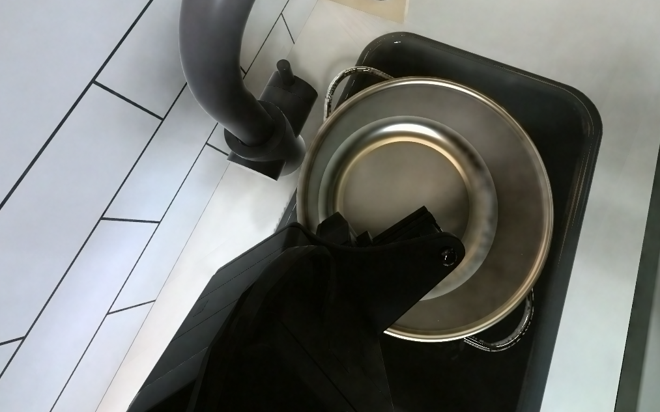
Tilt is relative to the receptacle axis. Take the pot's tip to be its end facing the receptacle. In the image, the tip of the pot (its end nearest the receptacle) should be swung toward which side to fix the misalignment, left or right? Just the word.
right
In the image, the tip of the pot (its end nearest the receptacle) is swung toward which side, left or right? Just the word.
left
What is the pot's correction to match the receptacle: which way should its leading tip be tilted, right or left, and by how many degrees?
Right, 7.1 degrees
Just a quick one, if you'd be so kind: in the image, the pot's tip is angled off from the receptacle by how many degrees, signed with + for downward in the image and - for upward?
-2.4°
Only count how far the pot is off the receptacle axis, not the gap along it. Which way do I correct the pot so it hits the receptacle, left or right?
right
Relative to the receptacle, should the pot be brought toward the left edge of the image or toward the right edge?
It should be brought toward the right edge.
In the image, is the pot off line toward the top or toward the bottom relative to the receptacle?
Toward the top
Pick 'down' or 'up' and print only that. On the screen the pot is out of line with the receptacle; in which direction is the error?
up
